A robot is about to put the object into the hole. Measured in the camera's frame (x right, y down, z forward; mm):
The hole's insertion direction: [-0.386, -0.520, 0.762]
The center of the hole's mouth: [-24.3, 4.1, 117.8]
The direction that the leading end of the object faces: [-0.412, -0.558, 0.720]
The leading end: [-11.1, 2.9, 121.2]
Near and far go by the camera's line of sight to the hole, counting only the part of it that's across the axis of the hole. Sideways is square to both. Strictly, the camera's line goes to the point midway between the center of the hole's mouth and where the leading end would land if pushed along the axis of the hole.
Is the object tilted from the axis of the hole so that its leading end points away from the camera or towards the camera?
Towards
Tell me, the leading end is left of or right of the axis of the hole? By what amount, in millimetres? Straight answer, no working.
Right, 12.7 mm
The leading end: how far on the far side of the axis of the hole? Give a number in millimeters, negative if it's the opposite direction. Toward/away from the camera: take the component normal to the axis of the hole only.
4.8
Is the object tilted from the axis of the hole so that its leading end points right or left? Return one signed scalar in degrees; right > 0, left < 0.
-1
